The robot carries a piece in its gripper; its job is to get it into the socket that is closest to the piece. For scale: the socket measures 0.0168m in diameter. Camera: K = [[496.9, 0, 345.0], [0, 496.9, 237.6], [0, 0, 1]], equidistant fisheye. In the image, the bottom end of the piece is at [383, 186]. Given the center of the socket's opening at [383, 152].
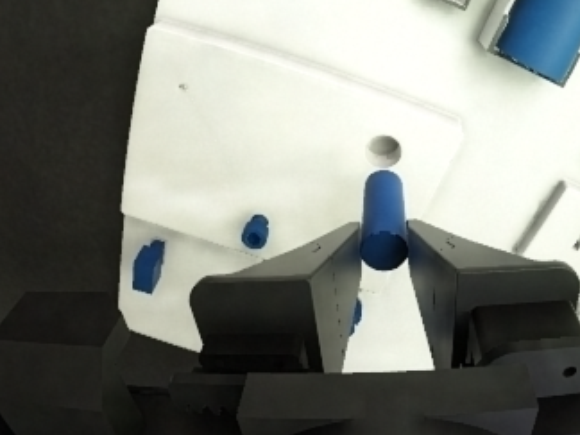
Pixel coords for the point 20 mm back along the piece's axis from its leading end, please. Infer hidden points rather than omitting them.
[383, 210]
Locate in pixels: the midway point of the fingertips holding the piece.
[384, 229]
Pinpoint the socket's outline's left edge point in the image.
[364, 152]
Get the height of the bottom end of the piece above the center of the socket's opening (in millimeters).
25.4
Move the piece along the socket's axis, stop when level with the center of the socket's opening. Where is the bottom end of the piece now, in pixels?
[382, 159]
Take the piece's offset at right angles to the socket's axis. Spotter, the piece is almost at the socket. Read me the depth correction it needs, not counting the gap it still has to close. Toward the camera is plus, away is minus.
+3.8 mm
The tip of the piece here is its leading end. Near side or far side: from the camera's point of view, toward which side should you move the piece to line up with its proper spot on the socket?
Near side
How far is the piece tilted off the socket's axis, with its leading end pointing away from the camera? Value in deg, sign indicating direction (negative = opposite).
4
